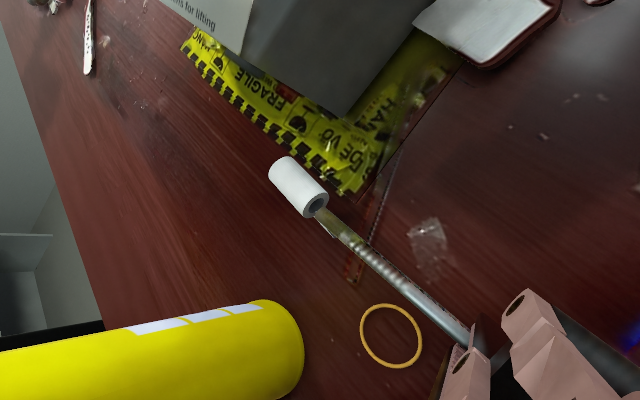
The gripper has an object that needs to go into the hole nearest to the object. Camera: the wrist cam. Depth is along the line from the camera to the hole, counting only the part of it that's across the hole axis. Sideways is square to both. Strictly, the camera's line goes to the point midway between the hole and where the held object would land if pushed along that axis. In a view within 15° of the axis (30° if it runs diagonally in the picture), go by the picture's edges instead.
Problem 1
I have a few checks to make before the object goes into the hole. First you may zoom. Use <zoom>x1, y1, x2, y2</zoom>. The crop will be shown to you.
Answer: <zoom>280, 160, 380, 260</zoom>
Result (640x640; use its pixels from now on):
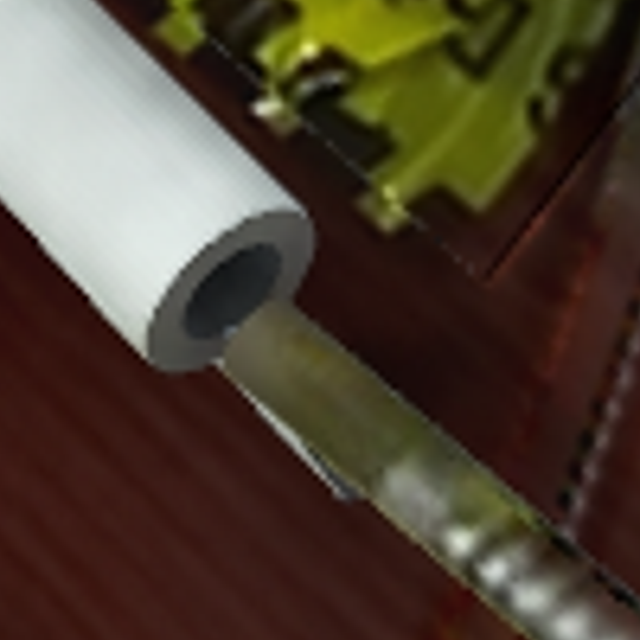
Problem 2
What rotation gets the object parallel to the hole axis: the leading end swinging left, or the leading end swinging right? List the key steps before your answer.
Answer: Leading end at (254, 336)
30 mm back along its center line: (552, 588)
If it were straight, that would be at (516, 613)
The difference has a component of 43.4 px right
At about 14.11 px/mm, that's 43.4 / 14.11 = 3.1 mm
Its tail end leans asin(3.1 / 30) = 6° that way, so its leading end points left
Answer: right
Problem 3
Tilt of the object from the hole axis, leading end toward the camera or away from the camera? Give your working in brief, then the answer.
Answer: If it were straight, the object would be seen about 63° from end-on
It's seen about 68° from end-on
Its tail end leans 68 - 63 = 5° away from the camera, so its leading end points toward the camera
Answer: toward
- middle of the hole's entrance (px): (232, 292)
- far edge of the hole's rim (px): (251, 313)
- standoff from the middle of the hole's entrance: 4.0 mm
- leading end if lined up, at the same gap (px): (263, 325)
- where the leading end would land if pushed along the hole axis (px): (223, 302)
